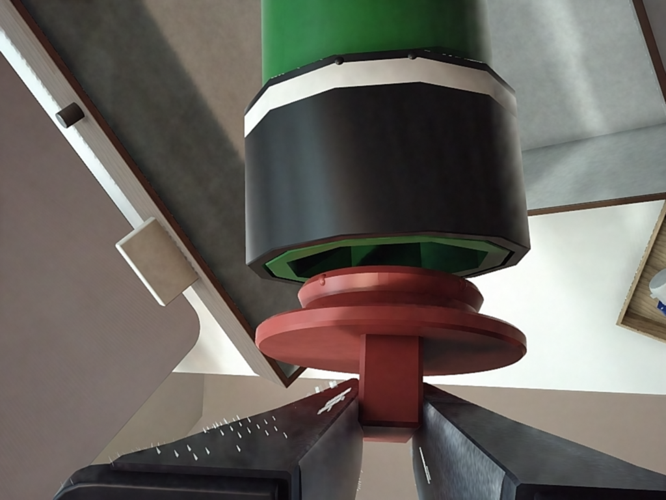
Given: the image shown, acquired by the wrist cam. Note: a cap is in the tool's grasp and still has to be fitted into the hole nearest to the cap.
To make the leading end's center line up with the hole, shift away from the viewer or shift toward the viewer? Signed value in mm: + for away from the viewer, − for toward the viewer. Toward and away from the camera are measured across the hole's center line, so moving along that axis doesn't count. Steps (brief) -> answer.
Leading end at (390, 292), hole at (386, 265)
Gap along the axis ≈ 5.8 mm
Pushed straight in, it lands at (388, 267)
Its miss has a component of 2.1 px away from the viewer
Scale that way ≈ 0.85 px/mm
Offset = 2.1 / 0.85 = 2.5 mm
Answer: -2.5
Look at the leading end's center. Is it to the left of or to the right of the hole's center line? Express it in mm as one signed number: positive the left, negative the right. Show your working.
Leading end at (390, 292), hole at (386, 265)
Gap along the axis ≈ 5.8 mm
Pushed straight in, it lands at (388, 267)
Its miss has a component of 2.2 px to the right
Scale that way ≈ 4.48 px/mm
Offset = 2.2 / 4.48 = 0.5 mm
Answer: -0.5
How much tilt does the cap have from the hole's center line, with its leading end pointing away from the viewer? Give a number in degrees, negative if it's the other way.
7
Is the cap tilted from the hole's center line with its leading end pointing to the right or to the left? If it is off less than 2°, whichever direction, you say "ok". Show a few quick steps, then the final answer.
Leading end at (390, 292)
30 mm back along its center line: (387, 430)
If it were straight, that would be at (397, 431)
The difference has a component of 10.3 px to the left
At about 4.73 px/mm, that's 10.3 / 4.73 = 2.2 mm
Its rear end leans asin(2.2 / 30) = 4° that way, so its leading end points to the right
Answer: right
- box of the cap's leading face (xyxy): [299, 264, 482, 314]
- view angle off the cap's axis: 74°
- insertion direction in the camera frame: [-0.04, -0.98, 0.22]
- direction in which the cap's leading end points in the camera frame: [0.05, -0.94, 0.33]
